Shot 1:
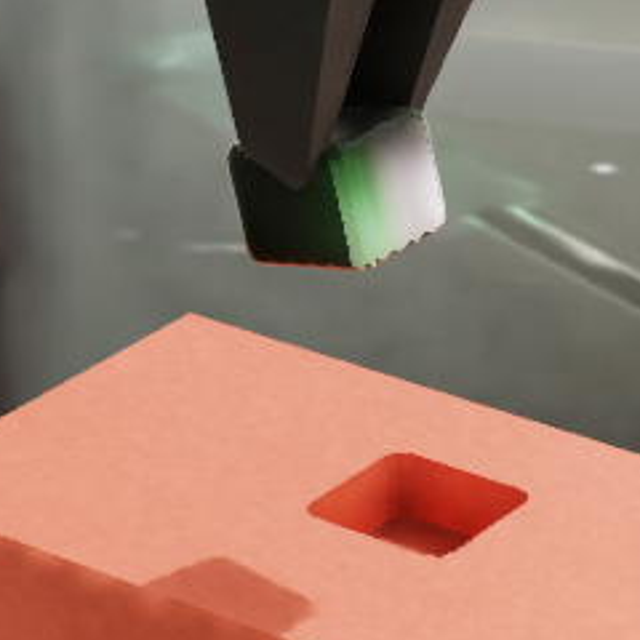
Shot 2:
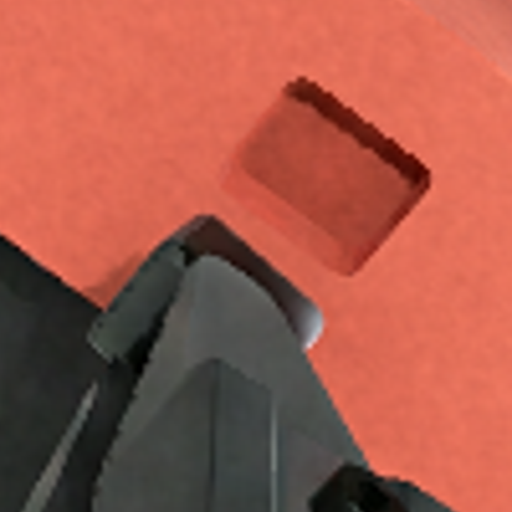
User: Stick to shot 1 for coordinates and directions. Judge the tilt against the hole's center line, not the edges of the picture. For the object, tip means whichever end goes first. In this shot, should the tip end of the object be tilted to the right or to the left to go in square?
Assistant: It should be tilted to the left.
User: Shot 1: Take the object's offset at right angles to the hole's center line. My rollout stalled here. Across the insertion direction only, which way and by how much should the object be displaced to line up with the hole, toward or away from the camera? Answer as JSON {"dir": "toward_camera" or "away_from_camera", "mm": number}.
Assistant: {"dir": "away_from_camera", "mm": 1.2}
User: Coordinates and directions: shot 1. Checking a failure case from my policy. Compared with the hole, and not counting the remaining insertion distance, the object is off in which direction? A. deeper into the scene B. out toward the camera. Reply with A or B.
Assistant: B
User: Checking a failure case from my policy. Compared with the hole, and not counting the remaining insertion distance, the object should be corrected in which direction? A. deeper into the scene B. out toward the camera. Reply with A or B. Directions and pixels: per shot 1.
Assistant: A
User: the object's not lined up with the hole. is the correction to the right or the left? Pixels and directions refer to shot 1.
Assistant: to the right
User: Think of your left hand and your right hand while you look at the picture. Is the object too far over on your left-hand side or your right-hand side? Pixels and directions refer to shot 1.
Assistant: It's too far over on the left-hand side.
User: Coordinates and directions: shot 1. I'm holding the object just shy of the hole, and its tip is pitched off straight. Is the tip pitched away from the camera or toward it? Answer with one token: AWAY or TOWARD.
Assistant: TOWARD
